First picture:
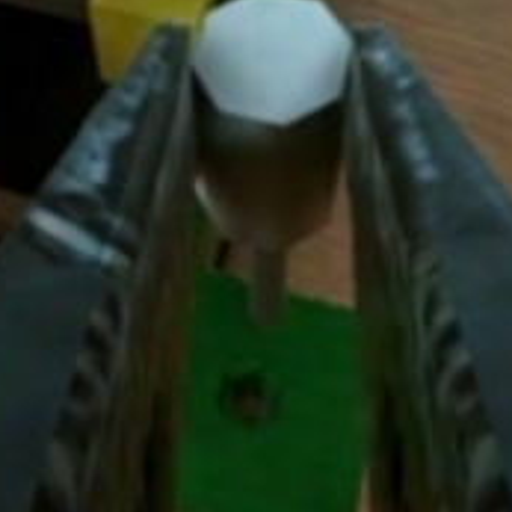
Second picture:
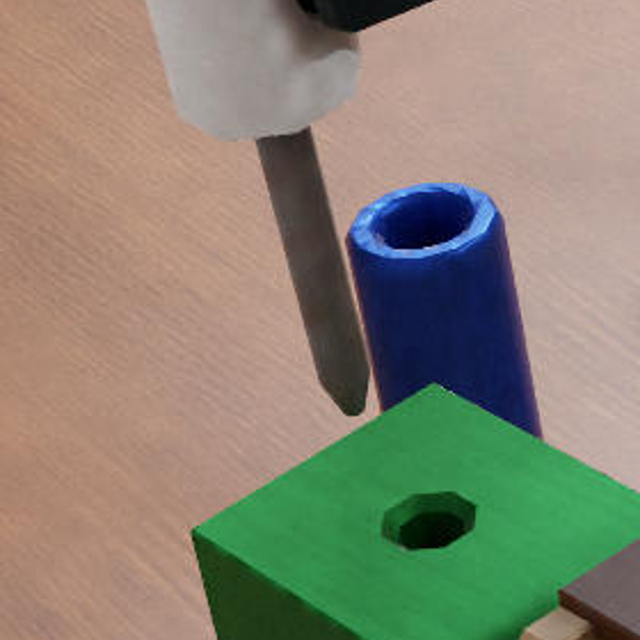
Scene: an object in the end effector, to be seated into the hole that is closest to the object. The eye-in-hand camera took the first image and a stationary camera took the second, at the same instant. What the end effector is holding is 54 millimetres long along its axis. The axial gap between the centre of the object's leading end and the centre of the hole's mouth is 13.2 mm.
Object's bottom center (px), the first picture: (267, 324)
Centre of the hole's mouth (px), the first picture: (248, 395)
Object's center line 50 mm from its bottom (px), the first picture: (271, 78)
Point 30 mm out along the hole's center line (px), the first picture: (249, 300)
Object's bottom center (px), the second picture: (355, 412)
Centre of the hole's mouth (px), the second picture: (428, 521)
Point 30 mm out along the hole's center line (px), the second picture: (367, 221)
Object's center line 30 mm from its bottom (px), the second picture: (276, 110)
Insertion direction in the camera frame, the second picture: [0.20, 0.83, 0.51]
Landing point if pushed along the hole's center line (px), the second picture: (382, 539)
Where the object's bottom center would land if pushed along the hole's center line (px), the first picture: (265, 363)

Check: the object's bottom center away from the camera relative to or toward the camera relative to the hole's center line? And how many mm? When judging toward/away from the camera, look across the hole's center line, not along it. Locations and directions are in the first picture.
Away, 4 mm

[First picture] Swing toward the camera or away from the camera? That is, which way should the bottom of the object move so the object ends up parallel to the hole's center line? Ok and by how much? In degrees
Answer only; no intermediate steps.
Away, 3°

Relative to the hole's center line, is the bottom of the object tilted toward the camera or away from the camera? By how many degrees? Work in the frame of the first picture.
Toward, 3°

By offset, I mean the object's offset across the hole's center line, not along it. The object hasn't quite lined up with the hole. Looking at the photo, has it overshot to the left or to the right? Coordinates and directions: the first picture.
It has overshot to the right.

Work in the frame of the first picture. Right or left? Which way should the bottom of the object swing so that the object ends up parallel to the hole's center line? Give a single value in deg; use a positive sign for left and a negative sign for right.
0

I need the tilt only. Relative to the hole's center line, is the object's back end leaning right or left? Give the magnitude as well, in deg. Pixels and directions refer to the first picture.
0°

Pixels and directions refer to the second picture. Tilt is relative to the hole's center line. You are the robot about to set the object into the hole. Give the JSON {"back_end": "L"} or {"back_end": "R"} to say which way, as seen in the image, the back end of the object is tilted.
{"back_end": "L"}
